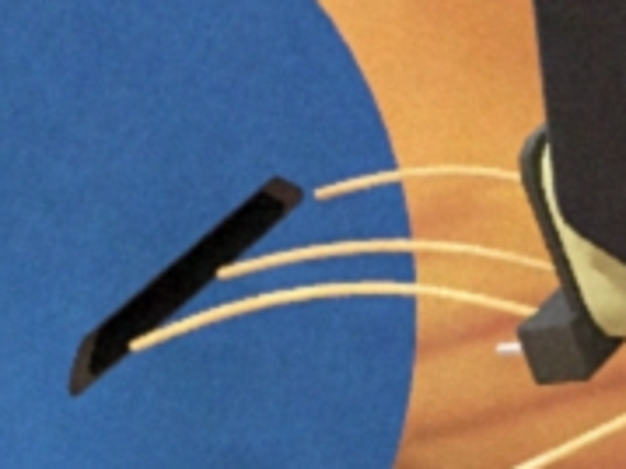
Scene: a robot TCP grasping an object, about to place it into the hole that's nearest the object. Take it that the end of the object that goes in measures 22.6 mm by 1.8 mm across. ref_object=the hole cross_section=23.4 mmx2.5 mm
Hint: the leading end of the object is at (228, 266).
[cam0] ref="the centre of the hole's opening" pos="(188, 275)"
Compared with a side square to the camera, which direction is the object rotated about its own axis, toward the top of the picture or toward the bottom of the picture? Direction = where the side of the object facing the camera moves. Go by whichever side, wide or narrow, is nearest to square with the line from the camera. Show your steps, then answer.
Across its leading end, its midline runs from (226, 259) to (231, 272)
Square to the camera, that would run from (227, 259) to (229, 272)
So it's rolled about 22° toward the bottom of the picture
Answer: down
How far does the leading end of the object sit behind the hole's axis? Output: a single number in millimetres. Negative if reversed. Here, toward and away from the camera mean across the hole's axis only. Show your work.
Leading end at (228, 266), hole at (188, 275)
Gap along the axis ≈ 3.6 mm
Pushed straight in, it lands at (188, 270)
Its miss has a component of 0.8 px away from the viewer
Scale that way ≈ 9.99 px/mm
Offset = 0.8 / 9.99 = 0.1 mm
Answer: 0.1
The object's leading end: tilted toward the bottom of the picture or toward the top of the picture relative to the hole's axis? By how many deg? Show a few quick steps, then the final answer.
Leading end at (228, 266)
20 mm back along its center line: (470, 231)
If it were straight, that would be at (472, 239)
The difference has a component of 8.3 px toward the top of the picture
At about 16.24 px/mm, that's 8.3 / 16.24 = 0.5 mm
Its rear end leans asin(0.5 / 20) = 1° that way, so its leading end points toward the bottom of the picture
Answer: down, 1 degree
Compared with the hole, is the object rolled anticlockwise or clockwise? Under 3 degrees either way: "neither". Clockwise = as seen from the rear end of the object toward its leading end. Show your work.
Across its leading end, its midline runs from (226, 259) to (231, 272)
Matched to the hole, that would run from (225, 260) to (231, 272)
So it's rolled about 2° clockwise
Answer: neither
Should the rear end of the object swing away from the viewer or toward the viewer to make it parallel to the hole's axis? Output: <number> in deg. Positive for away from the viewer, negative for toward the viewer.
0
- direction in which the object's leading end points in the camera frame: [-0.78, 0.10, 0.62]
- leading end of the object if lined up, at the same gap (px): (228, 271)
